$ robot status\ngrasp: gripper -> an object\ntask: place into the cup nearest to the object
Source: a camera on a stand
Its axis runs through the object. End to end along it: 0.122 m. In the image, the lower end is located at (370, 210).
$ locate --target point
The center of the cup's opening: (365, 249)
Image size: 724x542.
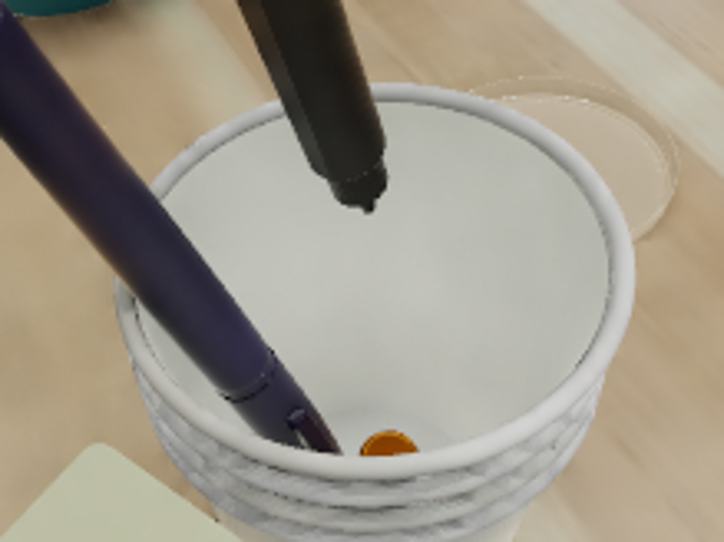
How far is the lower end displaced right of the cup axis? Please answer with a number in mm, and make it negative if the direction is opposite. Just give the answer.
0.8

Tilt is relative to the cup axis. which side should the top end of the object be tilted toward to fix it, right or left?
right

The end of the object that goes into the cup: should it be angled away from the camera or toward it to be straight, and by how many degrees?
Toward the camera, 10°

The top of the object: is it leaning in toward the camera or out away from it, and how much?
In toward the camera, 10 degrees

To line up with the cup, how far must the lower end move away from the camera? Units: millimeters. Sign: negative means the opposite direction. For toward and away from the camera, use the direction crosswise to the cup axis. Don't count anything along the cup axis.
-3.7

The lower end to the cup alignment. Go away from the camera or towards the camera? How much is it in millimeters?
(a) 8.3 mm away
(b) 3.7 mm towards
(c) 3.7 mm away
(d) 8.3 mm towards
b
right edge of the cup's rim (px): (616, 243)
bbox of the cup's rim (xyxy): [132, 94, 613, 454]
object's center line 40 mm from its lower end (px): (296, 17)
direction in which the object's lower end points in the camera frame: [0.34, 0.41, 0.85]
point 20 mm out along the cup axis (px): (364, 148)
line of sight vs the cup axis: 43°
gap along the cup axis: 4.6 mm
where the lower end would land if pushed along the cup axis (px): (370, 231)
